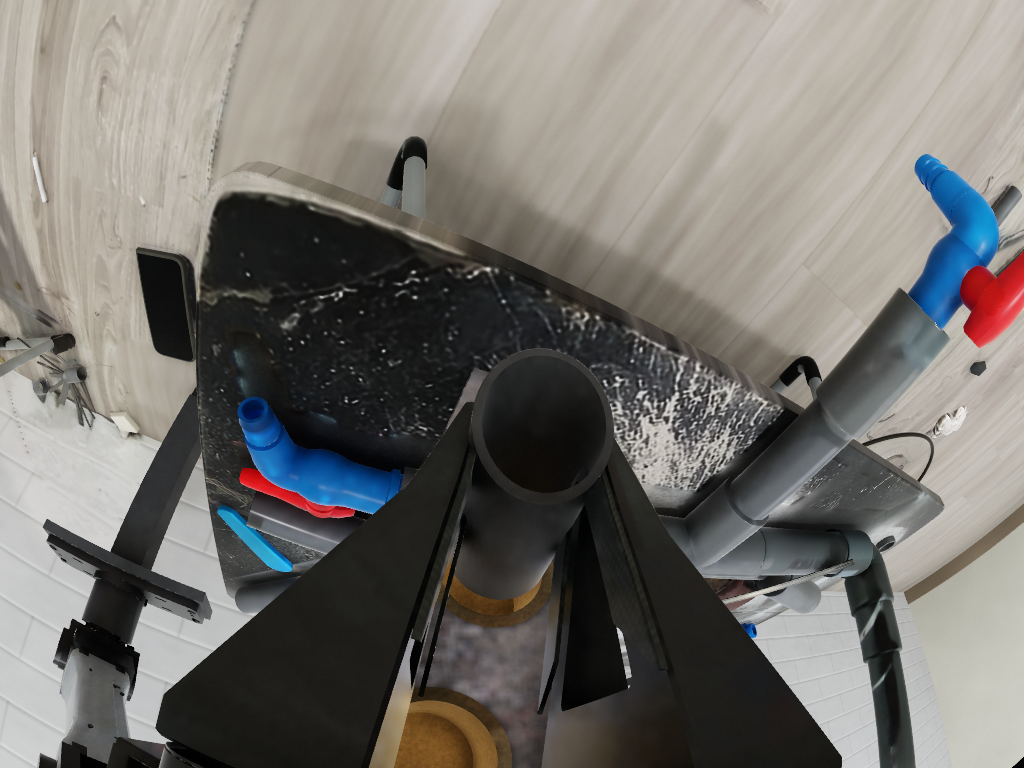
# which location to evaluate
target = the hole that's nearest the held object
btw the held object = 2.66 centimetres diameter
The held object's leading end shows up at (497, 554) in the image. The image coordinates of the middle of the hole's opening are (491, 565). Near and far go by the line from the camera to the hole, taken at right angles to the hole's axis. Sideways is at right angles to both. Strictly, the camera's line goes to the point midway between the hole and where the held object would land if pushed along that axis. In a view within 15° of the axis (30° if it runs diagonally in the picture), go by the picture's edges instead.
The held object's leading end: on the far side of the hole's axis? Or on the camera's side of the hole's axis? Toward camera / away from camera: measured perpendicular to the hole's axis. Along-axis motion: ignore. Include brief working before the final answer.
Leading end at (497, 554), hole at (491, 565)
Gap along the axis ≈ 3.9 mm
Pushed straight in, it lands at (494, 560)
Its miss has a component of 5.7 px away from the camera
Scale that way ≈ 3.18 px/mm
Offset = 5.7 / 3.18 = 1.8 mm
So: Far side
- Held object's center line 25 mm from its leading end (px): (515, 505)
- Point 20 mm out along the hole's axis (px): (509, 532)
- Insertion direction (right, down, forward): [-0.25, 0.71, 0.66]
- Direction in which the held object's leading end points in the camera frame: [-0.19, 0.73, 0.66]
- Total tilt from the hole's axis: 4°
